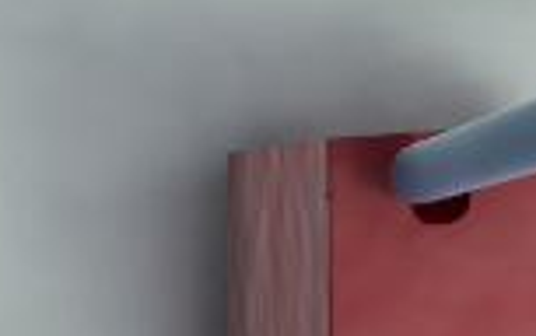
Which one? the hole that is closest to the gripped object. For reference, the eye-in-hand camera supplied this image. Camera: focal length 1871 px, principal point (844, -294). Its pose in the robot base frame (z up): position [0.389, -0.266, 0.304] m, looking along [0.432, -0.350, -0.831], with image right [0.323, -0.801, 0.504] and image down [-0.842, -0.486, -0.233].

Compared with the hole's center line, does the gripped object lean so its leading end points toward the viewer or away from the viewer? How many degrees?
4° away
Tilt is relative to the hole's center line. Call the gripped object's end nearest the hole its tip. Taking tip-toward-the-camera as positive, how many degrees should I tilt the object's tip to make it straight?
4 degrees
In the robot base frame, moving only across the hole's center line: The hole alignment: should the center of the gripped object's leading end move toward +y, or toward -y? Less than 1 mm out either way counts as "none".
-y
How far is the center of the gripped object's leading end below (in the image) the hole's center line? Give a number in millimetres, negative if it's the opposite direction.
-2.4
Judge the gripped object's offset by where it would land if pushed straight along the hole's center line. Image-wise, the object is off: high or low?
High
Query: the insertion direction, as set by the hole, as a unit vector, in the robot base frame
[0.00, 0.00, -1.00]
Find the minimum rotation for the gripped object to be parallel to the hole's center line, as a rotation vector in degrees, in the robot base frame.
[5, -2, 0]
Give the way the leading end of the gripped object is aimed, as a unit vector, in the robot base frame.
[-0.03, -0.08, -1.00]
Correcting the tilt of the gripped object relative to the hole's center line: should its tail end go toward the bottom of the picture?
yes
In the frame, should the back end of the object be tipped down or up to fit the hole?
down
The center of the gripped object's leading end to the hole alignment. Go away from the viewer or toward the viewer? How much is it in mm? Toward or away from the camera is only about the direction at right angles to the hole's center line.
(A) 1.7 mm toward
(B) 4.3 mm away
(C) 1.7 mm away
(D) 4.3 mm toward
B
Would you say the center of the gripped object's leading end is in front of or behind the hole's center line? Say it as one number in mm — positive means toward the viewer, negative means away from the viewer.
4.3
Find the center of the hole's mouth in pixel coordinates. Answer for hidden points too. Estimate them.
(440, 192)
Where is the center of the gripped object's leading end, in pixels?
(418, 174)
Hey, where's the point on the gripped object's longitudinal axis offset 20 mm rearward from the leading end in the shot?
(460, 160)
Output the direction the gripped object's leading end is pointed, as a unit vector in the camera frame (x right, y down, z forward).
[-0.44, 0.30, 0.85]
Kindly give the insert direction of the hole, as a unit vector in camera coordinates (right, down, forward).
[-0.50, 0.23, 0.83]
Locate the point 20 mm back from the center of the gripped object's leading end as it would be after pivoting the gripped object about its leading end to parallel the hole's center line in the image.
(470, 170)
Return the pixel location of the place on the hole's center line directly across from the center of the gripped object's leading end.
(450, 191)
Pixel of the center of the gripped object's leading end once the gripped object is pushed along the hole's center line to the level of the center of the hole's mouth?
(408, 175)
